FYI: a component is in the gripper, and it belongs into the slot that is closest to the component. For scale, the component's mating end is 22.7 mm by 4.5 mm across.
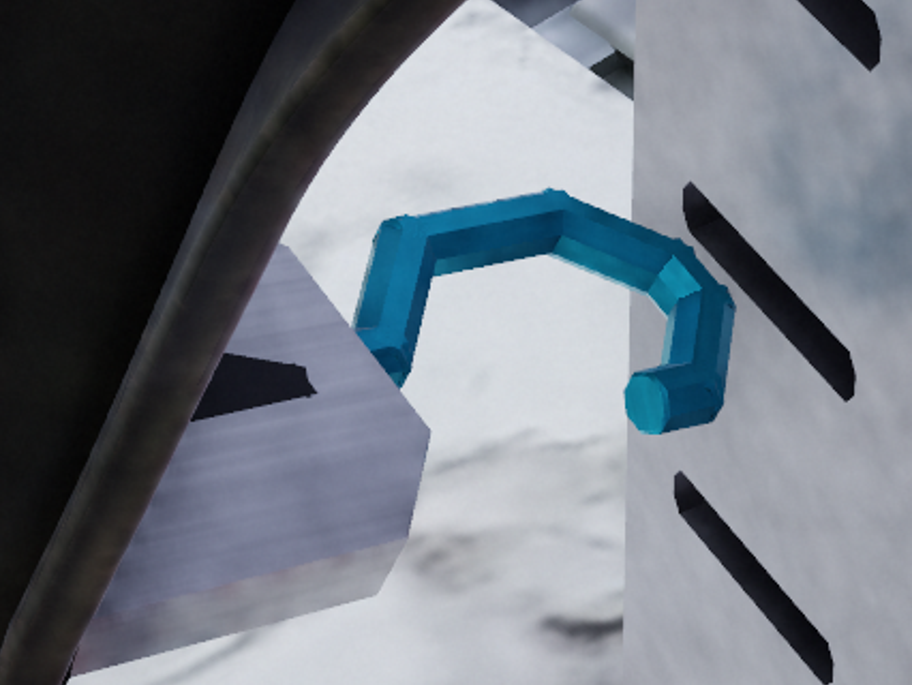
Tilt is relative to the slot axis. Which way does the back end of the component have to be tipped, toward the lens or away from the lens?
Away from the lens

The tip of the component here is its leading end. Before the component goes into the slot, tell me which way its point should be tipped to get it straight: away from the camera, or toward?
Toward

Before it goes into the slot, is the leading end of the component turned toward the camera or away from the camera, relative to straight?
away

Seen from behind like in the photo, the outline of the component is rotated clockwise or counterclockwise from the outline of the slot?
clockwise

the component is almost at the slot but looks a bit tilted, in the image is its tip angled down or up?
its tip is angled down.

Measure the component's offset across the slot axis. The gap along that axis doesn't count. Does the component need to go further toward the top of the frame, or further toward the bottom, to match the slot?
Further toward the bottom

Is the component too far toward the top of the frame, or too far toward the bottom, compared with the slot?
Too far toward the top

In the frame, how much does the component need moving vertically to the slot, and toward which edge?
2 mm, toward the bottom edge
